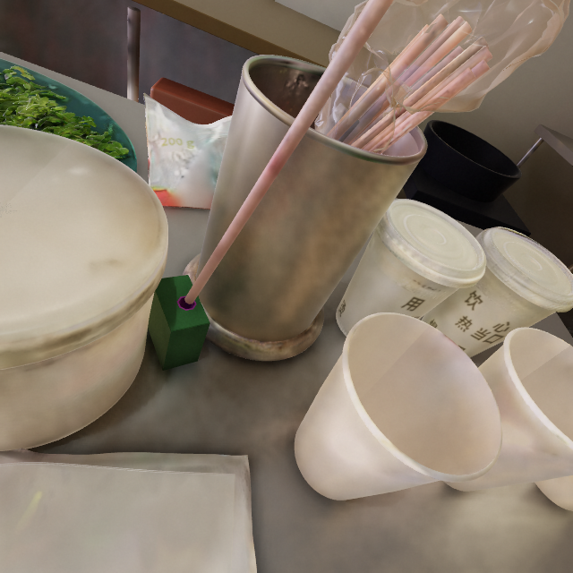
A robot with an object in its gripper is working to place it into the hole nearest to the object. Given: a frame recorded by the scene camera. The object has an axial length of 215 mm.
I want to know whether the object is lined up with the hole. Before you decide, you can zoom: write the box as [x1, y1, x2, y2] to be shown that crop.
[160, 240, 260, 340]
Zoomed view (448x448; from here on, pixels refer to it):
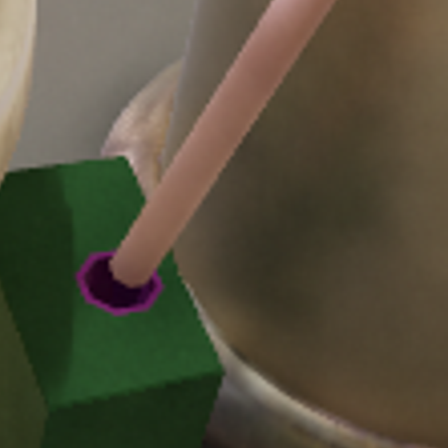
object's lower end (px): [130, 269]
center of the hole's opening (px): [119, 281]
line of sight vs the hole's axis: 40 degrees
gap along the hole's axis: 0.2 cm
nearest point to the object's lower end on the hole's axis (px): [121, 274]
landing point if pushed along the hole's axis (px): [128, 276]
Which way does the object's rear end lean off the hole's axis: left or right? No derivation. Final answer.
right
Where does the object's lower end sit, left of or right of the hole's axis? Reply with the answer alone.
right
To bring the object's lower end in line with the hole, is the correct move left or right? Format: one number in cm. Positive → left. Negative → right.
0.1
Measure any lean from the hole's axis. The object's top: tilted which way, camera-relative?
Toward the camera.
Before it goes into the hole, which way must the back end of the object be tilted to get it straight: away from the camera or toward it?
The back end must be tilted 8° away from the camera.
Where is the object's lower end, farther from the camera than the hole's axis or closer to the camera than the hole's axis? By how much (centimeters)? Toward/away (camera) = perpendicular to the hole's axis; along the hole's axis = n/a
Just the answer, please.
farther, 0.1 cm
